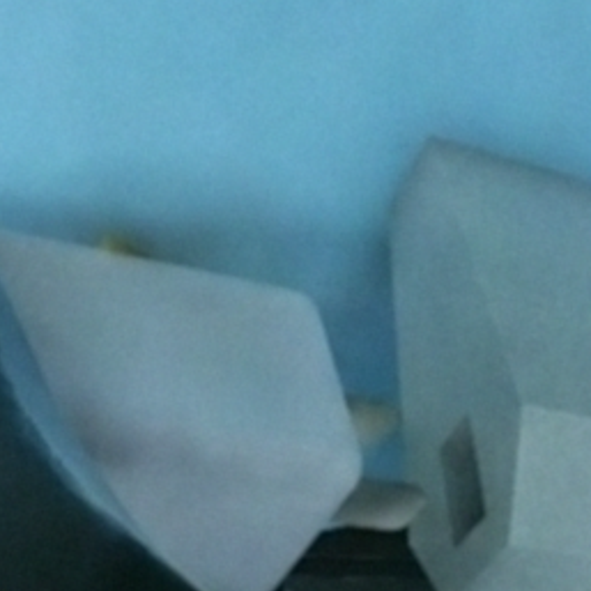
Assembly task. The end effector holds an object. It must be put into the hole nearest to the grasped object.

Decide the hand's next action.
Swing the object's back end 9° to the far side, pivoting on its leading end. Twist it 6° clockwise, as seen from its back end. Shift the object 1 mm toward the bottom of the picture and 1 mm to the near side. Then guide it straight in.
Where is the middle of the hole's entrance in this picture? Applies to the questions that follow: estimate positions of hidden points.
(461, 480)
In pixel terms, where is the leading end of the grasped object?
(403, 466)
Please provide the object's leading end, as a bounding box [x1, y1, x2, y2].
[375, 403, 433, 531]
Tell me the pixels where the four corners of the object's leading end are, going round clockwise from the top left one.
(403, 403), (433, 495), (402, 531), (375, 440)
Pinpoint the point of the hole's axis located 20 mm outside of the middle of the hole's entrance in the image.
(308, 456)
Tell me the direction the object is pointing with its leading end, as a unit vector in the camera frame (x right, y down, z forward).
[0.89, 0.13, 0.43]
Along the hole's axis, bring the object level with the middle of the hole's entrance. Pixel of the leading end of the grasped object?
(460, 476)
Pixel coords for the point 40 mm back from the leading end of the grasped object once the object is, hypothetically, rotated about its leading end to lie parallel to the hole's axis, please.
(72, 414)
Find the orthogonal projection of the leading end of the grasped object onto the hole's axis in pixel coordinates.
(404, 471)
